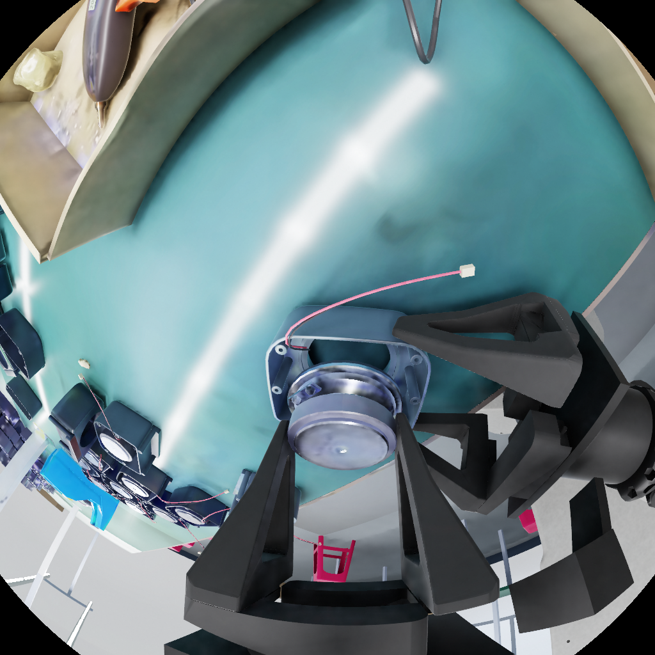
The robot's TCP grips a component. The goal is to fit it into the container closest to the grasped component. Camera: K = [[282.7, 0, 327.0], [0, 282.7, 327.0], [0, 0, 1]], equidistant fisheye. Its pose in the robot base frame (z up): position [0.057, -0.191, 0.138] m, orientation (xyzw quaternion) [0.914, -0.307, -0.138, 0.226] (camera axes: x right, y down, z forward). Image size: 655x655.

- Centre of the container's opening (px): (346, 389)
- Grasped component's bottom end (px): (345, 402)
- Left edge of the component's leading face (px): (289, 396)
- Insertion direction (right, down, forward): [0.11, -0.50, 0.86]
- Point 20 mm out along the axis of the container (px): (343, 420)
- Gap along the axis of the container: 8.7 mm
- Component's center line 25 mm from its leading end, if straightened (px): (340, 445)
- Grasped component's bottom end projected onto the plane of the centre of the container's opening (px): (346, 389)

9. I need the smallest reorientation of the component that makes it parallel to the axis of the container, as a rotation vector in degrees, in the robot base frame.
[-4, 3, 0]

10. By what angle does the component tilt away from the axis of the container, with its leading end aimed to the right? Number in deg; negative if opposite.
0

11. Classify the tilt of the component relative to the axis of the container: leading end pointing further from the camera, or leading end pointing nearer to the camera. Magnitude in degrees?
Nearer, 5°

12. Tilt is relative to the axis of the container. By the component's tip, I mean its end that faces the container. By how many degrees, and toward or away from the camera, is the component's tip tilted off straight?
5 degrees, toward the camera.

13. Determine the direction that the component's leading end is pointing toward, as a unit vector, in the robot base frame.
[0.04, 0.07, -1.00]
